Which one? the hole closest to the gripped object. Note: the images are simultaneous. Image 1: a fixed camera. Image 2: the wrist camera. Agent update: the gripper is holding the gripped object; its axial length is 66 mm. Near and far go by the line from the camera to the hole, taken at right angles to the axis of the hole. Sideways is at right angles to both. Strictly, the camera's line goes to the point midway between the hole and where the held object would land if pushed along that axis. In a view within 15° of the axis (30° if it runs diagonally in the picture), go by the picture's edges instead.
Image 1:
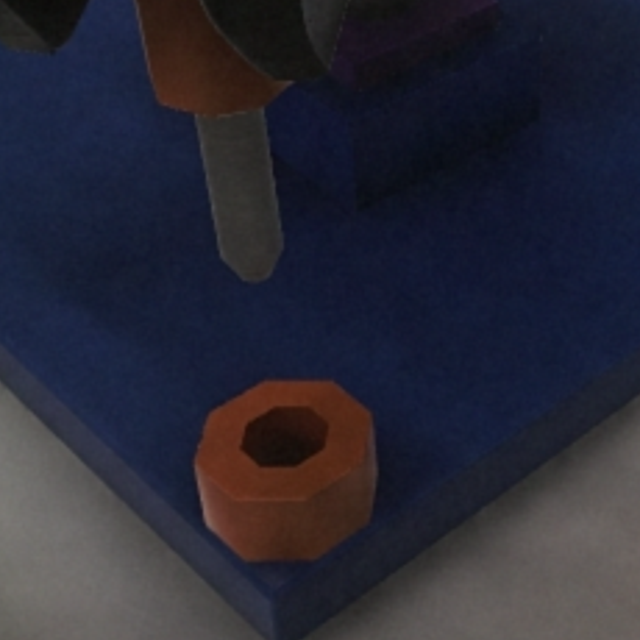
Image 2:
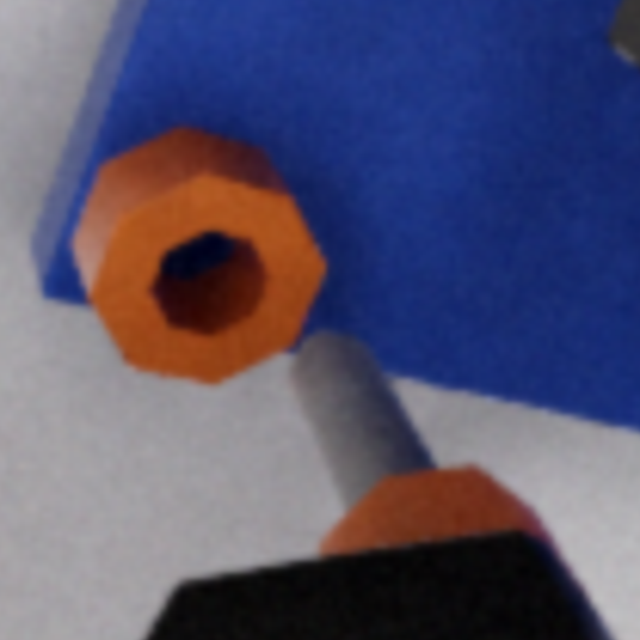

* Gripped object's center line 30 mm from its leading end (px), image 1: [221, 64]
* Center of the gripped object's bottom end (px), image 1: [256, 274]
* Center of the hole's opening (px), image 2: [210, 283]
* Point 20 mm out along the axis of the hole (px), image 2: [259, 395]
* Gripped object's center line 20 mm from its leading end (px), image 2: [390, 490]
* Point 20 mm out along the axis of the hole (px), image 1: [268, 317]
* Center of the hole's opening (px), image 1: [285, 436]

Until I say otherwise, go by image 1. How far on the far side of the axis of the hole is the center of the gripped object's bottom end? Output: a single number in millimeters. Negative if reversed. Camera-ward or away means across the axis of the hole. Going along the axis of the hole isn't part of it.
6.3

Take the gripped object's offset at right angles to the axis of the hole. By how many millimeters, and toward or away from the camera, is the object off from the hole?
6.3 mm away from the camera.
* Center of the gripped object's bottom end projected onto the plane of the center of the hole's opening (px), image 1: [274, 402]
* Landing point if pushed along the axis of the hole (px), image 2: [258, 233]
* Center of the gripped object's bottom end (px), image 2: [320, 349]
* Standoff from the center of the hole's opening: 21.6 mm
